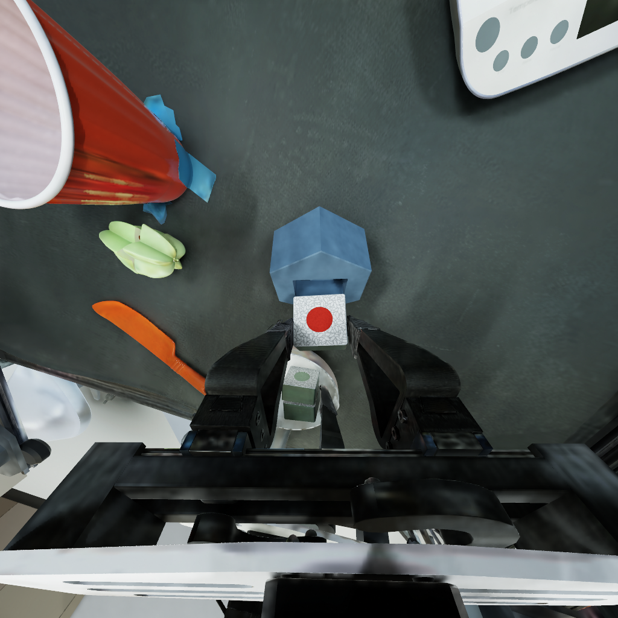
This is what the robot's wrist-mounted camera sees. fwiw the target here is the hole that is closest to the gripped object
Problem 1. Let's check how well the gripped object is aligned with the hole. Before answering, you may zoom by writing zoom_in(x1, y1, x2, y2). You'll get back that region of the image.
zoom_in(270, 260, 390, 380)
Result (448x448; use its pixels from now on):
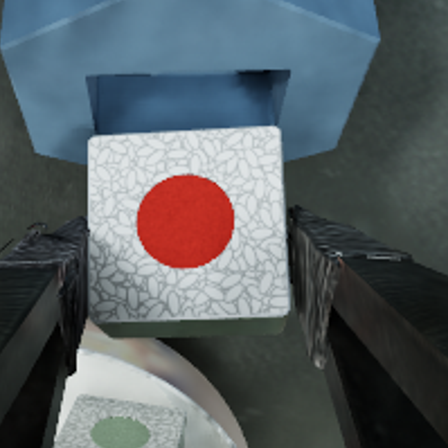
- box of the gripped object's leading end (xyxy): [86, 124, 280, 174]
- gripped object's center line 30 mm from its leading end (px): (189, 293)
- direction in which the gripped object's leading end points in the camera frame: [0.00, -0.94, 0.35]
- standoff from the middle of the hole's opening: 8.0 mm
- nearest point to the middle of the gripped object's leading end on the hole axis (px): (187, 138)
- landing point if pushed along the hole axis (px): (185, 118)

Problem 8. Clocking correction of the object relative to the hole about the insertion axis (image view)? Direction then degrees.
CW 5.3 deg

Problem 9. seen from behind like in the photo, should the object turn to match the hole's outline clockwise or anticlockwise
clockwise

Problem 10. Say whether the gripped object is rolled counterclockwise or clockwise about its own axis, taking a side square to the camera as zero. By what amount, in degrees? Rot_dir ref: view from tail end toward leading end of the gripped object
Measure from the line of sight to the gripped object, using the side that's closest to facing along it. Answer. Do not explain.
counterclockwise, 3.7°

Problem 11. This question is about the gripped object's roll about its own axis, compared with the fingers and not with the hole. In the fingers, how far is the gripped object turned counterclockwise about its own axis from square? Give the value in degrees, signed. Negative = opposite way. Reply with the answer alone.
+6.3

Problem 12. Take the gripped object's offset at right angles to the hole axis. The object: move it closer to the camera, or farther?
Closer

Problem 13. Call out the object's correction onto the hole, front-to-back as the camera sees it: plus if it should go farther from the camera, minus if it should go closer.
-5.2 mm

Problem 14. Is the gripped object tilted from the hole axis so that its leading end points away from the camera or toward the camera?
toward

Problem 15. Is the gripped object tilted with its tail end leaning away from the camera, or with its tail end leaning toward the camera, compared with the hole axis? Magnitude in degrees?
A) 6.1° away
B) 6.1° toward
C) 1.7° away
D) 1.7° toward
A

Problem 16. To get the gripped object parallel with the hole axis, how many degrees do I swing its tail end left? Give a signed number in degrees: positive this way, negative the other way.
-0.6
